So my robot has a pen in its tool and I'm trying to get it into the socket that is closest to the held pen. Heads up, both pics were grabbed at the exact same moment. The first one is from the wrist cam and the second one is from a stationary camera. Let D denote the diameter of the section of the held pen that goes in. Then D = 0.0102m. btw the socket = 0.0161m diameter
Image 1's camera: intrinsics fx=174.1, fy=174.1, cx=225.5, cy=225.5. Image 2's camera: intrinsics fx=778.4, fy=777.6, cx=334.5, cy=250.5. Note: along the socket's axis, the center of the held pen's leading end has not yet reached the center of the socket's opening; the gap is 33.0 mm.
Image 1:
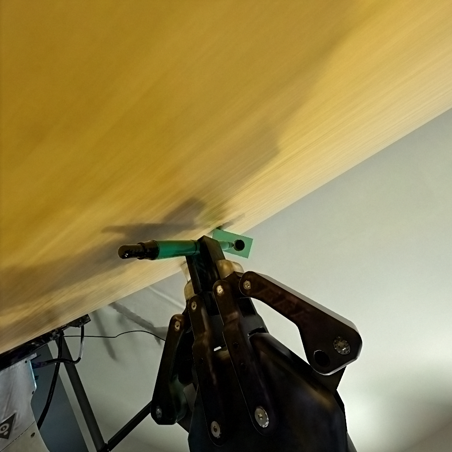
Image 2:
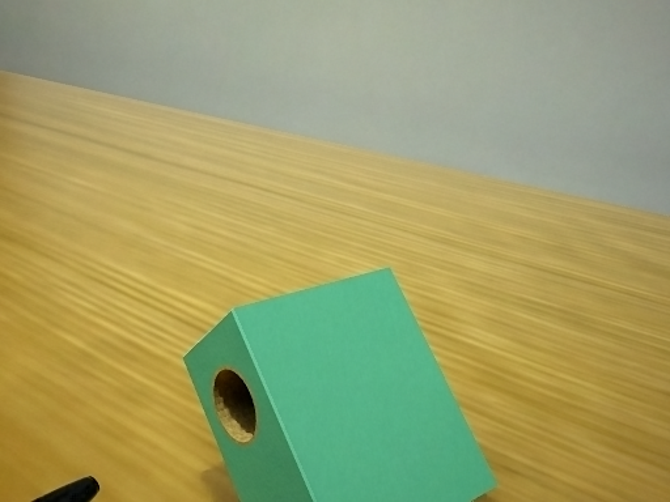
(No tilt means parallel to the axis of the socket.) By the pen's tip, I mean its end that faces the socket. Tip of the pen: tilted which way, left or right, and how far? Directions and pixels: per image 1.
15° to the right
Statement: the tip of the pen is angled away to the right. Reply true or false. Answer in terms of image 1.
true
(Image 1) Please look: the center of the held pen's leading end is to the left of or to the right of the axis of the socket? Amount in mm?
left, 4.6 mm
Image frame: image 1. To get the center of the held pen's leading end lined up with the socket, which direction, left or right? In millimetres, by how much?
right, 4.6 mm
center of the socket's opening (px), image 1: x=238, y=245
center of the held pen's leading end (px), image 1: x=232, y=244
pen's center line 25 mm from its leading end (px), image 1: x=224, y=245
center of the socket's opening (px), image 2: x=234, y=405
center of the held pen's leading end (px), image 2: x=95, y=482
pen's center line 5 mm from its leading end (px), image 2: x=73, y=498
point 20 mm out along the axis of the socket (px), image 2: x=149, y=435
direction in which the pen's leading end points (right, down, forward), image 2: [0.58, -0.35, 0.73]
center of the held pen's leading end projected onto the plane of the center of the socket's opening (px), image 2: x=242, y=426
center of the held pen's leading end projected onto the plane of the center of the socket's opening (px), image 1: x=235, y=244
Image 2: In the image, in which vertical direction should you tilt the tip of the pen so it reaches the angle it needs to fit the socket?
Down
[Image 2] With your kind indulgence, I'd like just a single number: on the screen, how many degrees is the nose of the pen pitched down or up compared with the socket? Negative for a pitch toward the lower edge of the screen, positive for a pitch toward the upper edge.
+14°
